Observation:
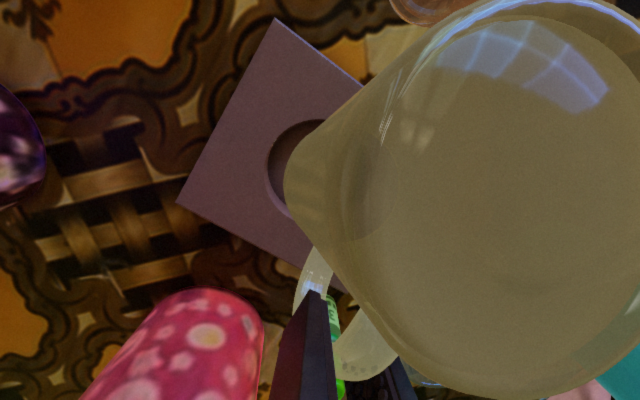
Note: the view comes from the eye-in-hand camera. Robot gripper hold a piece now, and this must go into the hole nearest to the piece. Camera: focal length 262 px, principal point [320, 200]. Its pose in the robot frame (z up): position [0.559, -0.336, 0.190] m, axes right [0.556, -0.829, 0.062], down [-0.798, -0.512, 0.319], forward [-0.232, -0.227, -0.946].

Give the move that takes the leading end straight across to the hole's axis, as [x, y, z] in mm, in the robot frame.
[-8.8, 12.5, 0.0]
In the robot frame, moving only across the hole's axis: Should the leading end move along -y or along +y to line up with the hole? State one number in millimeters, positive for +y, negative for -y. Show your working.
Move right ≈ -15.3 mm, along [0.56, -0.83, 0.00]
Move down in the image ≈ 0.4 mm, along [-0.83, -0.56, 0.00]
y: -15.3 × -0.83 + 0.4 × -0.56 = 12.5 mm
Answer: 12.5
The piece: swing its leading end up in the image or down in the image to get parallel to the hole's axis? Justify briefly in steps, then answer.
Leading end at [344, 185]
50 mm back along its center line: [374, 188]
If it were straight, that would be at [361, 214]
The difference has a component of 23.8 px up in the image
At about 2.05 px/mm, that's 23.8 / 2.05 = 11.6 mm
Its tail end leans asin(11.6 / 50) = 13° that way, so its leading end points down in the image
Answer: up
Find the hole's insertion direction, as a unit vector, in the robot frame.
[0.00, 0.00, -1.00]
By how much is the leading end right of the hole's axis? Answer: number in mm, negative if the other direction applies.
15.3
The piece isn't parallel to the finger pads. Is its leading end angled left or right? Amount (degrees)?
1 deg left
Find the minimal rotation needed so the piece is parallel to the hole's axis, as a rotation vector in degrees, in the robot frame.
[2, -15, 0]
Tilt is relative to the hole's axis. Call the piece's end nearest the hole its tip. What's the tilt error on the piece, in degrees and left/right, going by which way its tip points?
7° left
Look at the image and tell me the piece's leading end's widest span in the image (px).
122
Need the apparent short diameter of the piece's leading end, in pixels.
117
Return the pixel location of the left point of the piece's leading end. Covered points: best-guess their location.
[283, 186]
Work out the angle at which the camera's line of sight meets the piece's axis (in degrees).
16
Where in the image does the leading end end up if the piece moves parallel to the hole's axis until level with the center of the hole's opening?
[338, 175]
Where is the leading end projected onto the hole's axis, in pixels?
[321, 186]
